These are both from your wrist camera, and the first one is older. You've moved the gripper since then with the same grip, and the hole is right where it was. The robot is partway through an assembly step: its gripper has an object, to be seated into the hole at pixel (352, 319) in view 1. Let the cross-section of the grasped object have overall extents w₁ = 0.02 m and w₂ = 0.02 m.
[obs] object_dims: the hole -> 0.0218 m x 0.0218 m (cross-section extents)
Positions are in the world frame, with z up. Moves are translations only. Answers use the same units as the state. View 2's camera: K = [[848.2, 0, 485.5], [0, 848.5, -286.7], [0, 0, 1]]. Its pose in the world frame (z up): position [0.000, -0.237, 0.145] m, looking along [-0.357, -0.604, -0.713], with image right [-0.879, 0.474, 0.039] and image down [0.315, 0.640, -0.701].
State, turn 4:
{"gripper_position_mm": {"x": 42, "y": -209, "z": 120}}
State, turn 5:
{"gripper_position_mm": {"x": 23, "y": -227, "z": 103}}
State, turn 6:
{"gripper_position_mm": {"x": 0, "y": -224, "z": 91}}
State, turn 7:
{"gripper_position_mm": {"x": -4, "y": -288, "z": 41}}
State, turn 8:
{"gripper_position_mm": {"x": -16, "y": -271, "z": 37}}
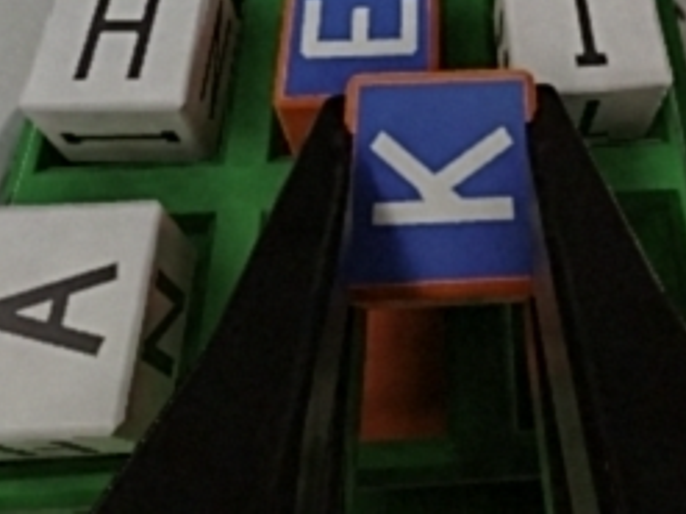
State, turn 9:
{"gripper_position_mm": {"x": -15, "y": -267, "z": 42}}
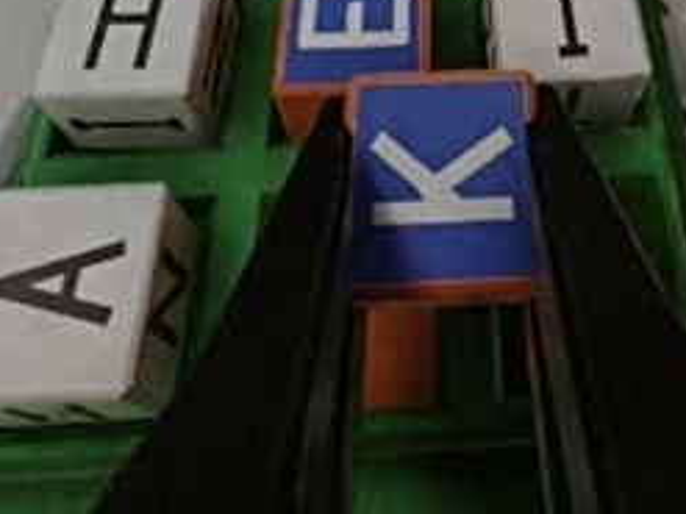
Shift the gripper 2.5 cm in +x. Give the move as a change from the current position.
{"x": 25, "y": 0, "z": 0}

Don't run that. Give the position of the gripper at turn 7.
{"x": -4, "y": -288, "z": 41}

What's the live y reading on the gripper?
-267
